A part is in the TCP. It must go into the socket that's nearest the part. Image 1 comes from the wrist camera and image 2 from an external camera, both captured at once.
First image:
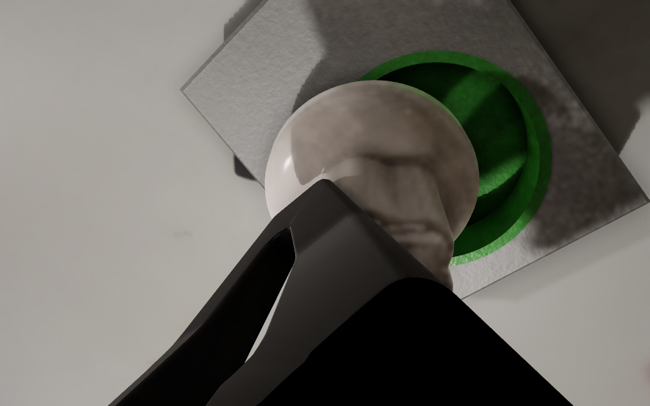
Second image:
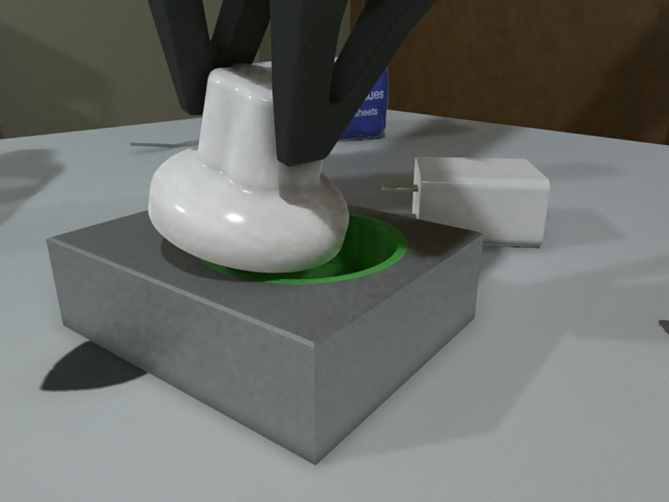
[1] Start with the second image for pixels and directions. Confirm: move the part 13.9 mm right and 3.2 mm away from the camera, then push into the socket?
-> No. Swing the part's back end 12.8 deg left and 9.7 deg away from the camera, pivoting on its leading end. Then make that move, and guide it straight in.
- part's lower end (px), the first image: [369, 179]
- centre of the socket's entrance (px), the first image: [428, 168]
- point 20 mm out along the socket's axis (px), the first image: [426, 195]
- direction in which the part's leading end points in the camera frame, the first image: [0.03, -0.54, 0.84]
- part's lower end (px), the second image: [249, 220]
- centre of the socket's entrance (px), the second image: [302, 240]
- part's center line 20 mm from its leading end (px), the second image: [263, 148]
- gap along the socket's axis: 7.3 mm
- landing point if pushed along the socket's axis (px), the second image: [250, 246]
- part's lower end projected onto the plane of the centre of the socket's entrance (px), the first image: [373, 170]
